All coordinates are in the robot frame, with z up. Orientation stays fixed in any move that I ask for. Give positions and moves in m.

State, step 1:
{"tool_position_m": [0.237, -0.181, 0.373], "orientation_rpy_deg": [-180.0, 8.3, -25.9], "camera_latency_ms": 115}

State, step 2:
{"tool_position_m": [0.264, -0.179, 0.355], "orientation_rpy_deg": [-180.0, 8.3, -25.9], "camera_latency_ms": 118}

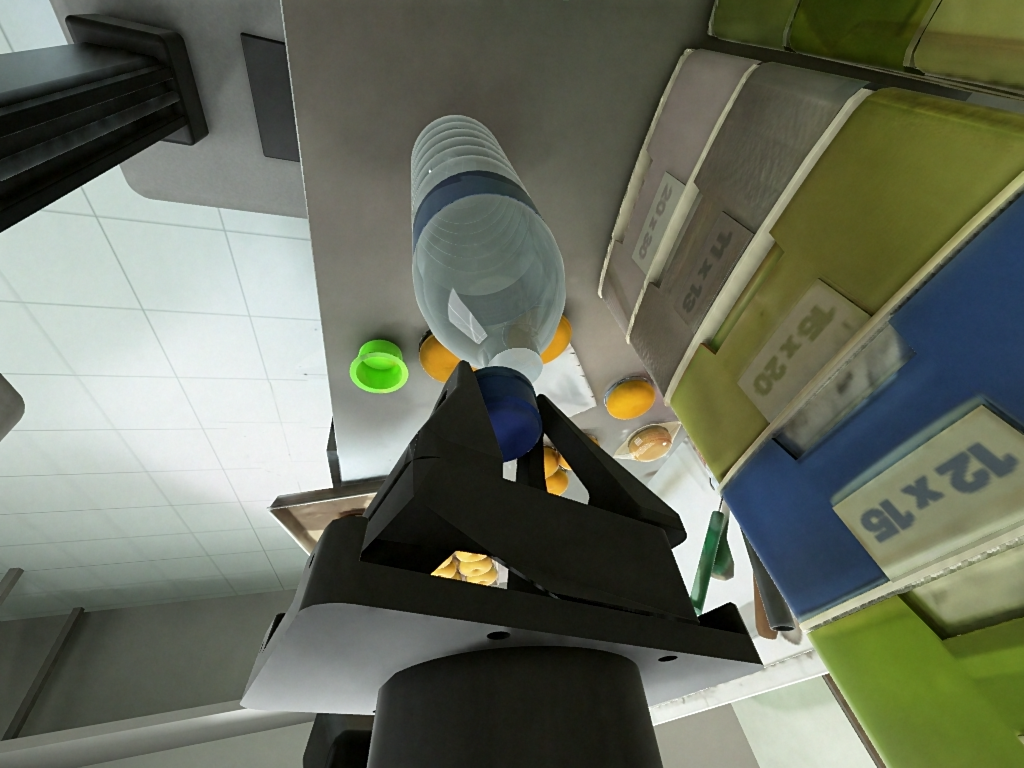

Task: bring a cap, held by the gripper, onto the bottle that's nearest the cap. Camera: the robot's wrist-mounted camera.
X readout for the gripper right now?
0.264 m
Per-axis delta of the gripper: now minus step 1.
[0.027, 0.002, -0.018]
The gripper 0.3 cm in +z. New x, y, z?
[0.264, -0.179, 0.358]
